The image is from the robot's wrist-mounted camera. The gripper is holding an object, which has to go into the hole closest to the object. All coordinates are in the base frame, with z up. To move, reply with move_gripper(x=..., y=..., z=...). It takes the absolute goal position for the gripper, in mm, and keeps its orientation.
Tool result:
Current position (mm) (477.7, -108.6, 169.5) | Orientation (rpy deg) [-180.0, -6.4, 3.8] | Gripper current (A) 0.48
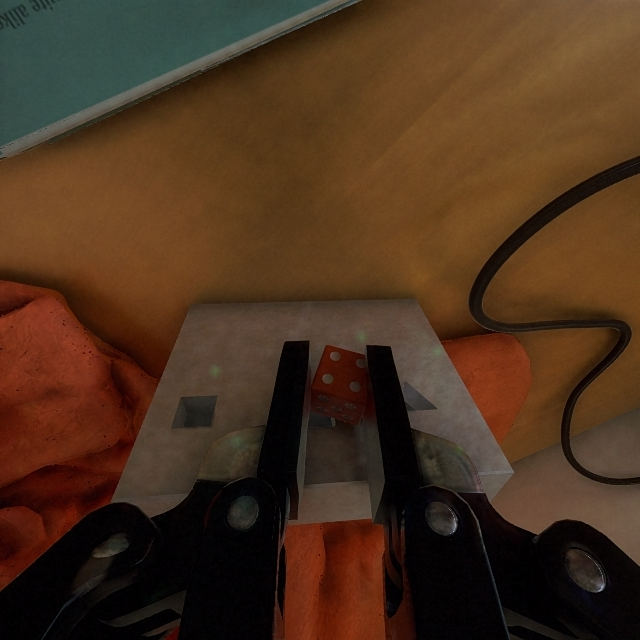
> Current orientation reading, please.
[-180.0, -6.4, 3.8]
